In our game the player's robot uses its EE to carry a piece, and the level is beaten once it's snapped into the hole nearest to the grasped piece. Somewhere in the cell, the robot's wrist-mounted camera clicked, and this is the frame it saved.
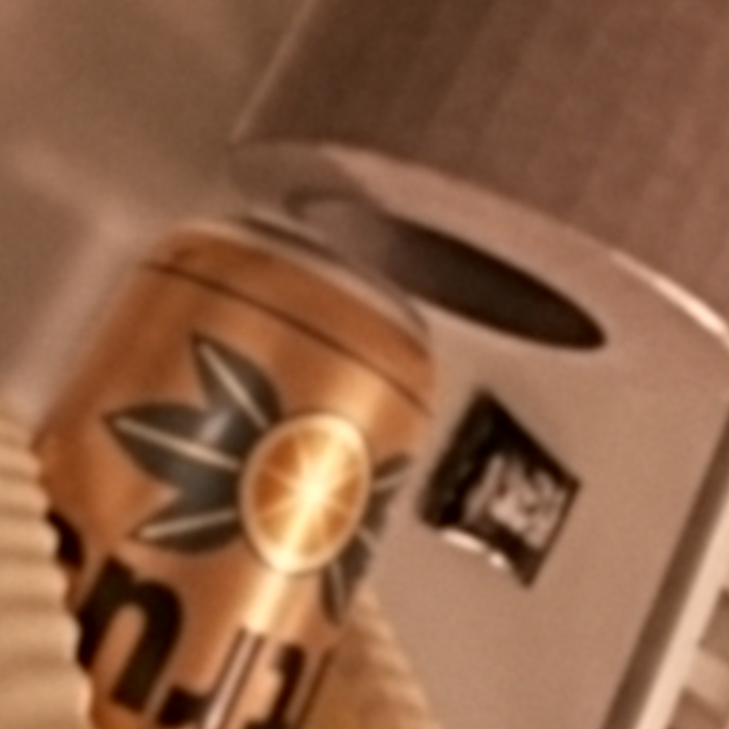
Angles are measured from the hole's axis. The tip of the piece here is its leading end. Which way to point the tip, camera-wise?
Toward the camera.
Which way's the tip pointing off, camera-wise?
Away from the camera.
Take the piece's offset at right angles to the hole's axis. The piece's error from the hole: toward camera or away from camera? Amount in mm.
Toward camera, 7.2 mm.
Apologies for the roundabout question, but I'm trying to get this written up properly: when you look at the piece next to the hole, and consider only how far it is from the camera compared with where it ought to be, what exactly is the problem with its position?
It's too close to the camera
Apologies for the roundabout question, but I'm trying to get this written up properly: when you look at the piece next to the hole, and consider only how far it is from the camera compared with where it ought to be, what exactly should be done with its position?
Move it farther from the camera
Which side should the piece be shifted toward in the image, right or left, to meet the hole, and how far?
Right, 24.5 mm
